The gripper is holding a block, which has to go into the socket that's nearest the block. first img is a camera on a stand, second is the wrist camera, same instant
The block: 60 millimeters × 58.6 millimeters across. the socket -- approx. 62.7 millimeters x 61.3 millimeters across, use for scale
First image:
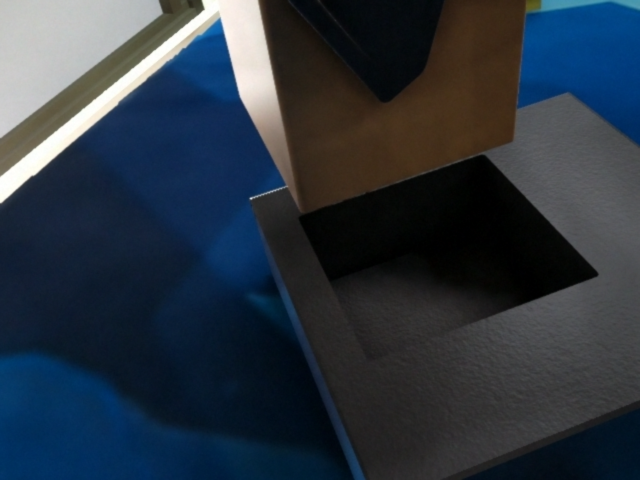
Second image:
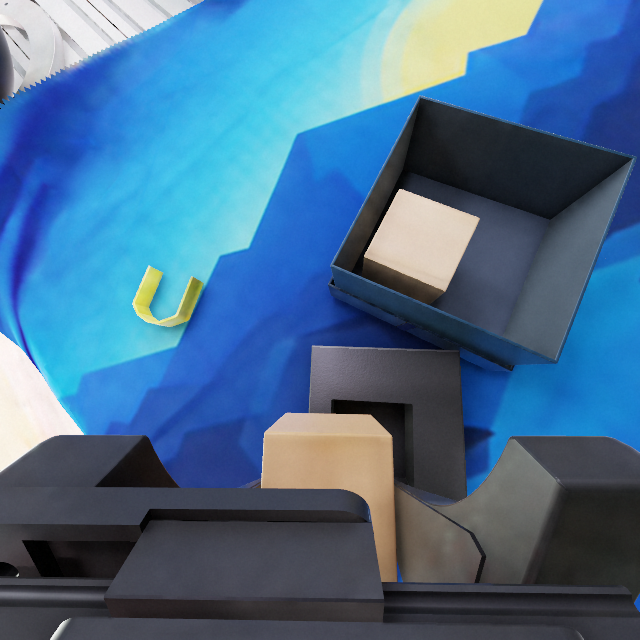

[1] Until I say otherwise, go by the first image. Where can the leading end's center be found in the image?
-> x=367, y=118

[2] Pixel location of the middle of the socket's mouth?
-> x=434, y=243

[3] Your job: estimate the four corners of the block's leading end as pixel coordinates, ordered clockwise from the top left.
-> x=239, y=98, x=417, y=42, x=515, y=142, x=301, y=216

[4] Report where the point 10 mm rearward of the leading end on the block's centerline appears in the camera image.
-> x=364, y=88

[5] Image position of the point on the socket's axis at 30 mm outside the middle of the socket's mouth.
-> x=426, y=155

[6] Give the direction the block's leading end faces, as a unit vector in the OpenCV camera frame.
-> [0.12, 0.69, 0.71]

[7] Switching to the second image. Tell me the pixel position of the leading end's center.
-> x=327, y=461

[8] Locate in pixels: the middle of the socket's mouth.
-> x=370, y=445

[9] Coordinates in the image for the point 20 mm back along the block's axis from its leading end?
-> x=327, y=472

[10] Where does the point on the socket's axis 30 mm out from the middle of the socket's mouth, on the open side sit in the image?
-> x=374, y=458

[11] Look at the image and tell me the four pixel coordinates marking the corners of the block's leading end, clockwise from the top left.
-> x=285, y=412, x=371, y=414, x=373, y=514, x=281, y=511

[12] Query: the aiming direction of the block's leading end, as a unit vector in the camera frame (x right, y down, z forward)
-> [0.03, 0.20, 0.98]

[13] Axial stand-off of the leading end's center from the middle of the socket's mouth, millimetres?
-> 26 mm

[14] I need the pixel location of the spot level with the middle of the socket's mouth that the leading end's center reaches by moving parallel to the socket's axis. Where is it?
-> x=330, y=449

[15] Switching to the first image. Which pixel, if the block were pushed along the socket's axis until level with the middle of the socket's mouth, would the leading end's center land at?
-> x=377, y=191

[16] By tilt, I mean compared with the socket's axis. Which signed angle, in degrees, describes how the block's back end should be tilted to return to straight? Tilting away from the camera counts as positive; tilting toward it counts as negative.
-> +4.1°

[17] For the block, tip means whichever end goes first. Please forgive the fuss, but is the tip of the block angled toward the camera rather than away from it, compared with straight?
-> No

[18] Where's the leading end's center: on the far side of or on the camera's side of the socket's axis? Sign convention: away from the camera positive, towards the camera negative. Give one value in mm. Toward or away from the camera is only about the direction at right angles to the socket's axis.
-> 27

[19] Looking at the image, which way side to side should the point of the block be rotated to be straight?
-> Right

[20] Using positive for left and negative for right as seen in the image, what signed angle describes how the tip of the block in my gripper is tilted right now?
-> 2.7°

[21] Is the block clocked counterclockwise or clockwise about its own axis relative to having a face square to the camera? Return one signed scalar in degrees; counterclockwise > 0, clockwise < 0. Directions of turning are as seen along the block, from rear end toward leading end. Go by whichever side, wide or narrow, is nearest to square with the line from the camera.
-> 19.7

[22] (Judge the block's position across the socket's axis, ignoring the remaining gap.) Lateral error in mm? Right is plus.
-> -14 mm

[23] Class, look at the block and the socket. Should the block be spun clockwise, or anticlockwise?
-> clockwise
